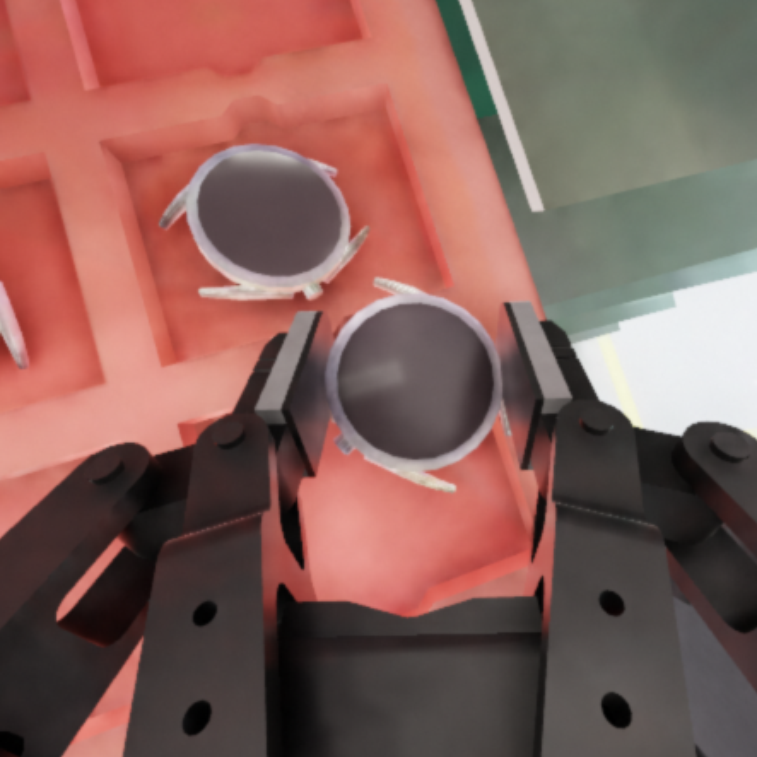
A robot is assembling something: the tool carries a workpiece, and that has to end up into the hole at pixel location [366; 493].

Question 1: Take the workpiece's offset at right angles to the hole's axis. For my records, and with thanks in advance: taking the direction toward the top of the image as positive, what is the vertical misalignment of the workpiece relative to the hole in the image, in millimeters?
+31.5 mm
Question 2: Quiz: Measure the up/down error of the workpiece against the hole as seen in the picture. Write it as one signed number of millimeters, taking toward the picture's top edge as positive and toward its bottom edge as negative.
+31.5 mm
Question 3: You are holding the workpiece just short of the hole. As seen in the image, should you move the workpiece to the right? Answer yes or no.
No
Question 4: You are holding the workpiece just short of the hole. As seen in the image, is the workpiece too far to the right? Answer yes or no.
Yes
